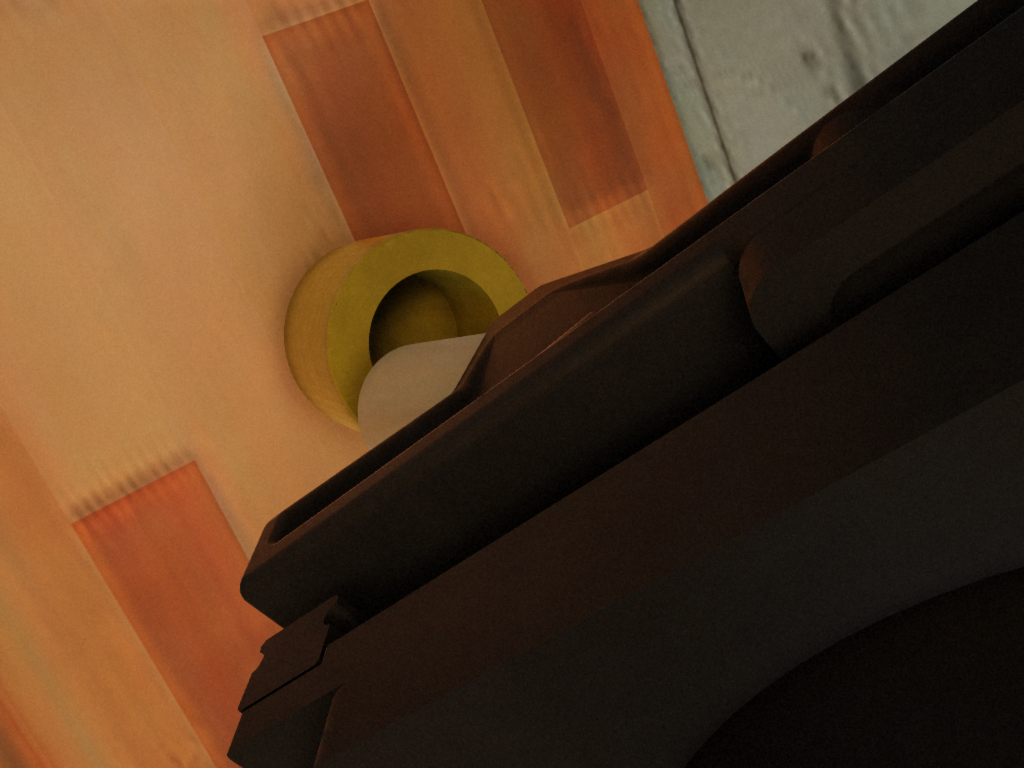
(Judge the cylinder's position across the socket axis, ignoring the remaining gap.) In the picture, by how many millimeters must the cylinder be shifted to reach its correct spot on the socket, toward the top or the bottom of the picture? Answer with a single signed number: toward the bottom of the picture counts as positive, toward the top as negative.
-15.6 mm

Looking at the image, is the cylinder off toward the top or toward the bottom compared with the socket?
It's off toward the bottom of the image.

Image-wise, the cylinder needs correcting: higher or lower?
Higher

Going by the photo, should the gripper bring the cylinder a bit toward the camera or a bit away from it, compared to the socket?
A bit away from the camera, 2.6 mm.

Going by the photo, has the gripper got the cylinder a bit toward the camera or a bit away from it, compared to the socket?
A bit toward the camera, 2.6 mm.

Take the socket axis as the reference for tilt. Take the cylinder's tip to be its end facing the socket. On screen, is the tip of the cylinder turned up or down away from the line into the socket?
down

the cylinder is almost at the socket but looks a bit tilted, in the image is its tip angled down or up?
its tip is angled down.

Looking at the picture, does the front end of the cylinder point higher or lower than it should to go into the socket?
lower

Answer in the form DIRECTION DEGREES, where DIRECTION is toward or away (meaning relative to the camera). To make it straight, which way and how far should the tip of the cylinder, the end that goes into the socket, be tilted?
away 2.4
